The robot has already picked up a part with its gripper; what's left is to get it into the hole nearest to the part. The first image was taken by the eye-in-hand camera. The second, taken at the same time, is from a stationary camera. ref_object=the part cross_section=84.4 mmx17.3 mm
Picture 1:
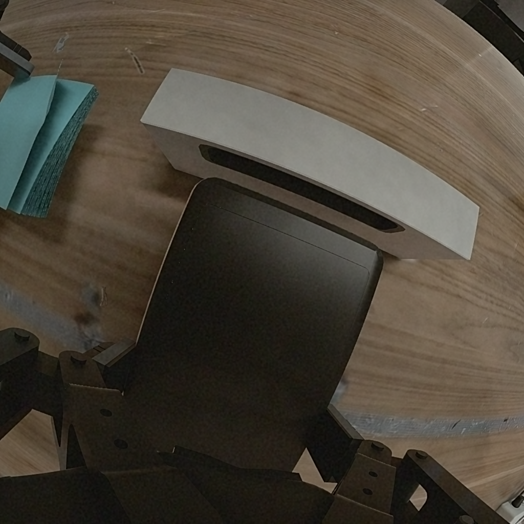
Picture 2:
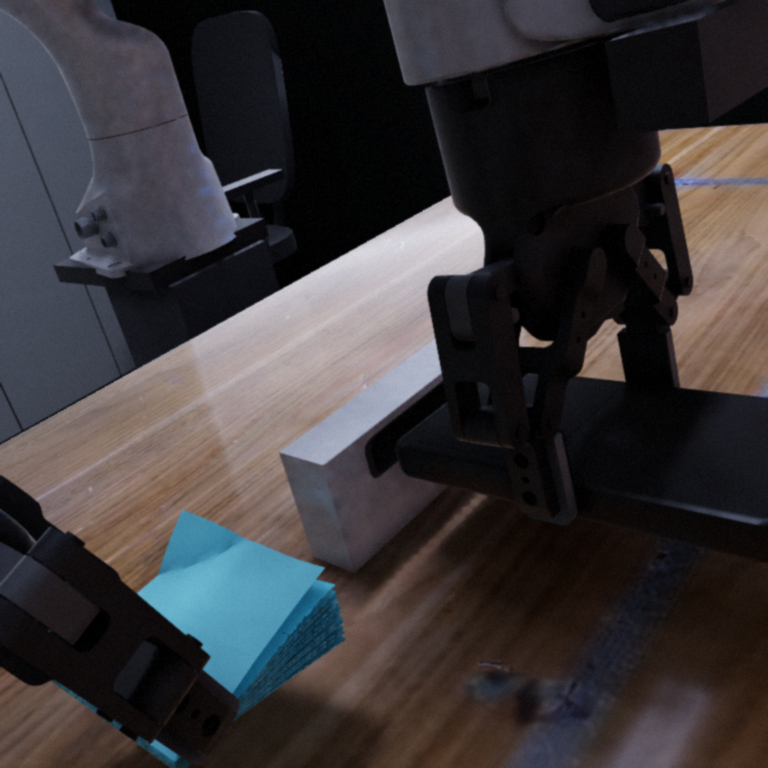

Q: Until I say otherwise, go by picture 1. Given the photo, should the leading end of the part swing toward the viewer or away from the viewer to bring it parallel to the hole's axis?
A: Toward

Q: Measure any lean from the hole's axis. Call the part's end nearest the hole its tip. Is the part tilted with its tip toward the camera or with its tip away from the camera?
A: It's tilted 3° with its tip away from the camera.

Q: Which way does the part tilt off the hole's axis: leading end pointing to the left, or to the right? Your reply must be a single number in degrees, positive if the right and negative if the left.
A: 0

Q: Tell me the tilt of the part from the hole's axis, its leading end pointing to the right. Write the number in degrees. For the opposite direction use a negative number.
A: 0

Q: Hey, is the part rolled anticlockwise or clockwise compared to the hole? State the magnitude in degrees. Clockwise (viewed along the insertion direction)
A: Clockwise, 1 degree

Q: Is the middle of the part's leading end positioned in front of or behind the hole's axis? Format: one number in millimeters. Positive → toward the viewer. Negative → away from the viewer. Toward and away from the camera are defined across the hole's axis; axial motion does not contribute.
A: -0.3
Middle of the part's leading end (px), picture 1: x=298, y=212
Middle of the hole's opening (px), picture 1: x=305, y=189
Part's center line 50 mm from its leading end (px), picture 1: x=254, y=327
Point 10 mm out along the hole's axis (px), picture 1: x=297, y=211
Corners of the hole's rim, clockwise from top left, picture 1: x=205, y=144, x=402, y=226, x=380, y=230, x=210, y=161
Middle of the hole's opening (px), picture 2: x=429, y=413
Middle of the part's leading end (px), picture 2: x=445, y=416
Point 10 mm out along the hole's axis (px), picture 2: x=445, y=416
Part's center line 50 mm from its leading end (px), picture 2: x=533, y=431
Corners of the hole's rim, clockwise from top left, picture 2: x=368, y=441, x=475, y=356, x=481, y=389, x=377, y=476
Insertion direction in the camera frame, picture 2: [-0.74, -0.14, 0.65]
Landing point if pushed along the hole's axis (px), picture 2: x=429, y=413
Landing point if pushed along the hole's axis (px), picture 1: x=305, y=190

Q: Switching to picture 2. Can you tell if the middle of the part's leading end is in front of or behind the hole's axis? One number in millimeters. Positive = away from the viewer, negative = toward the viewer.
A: 0.4
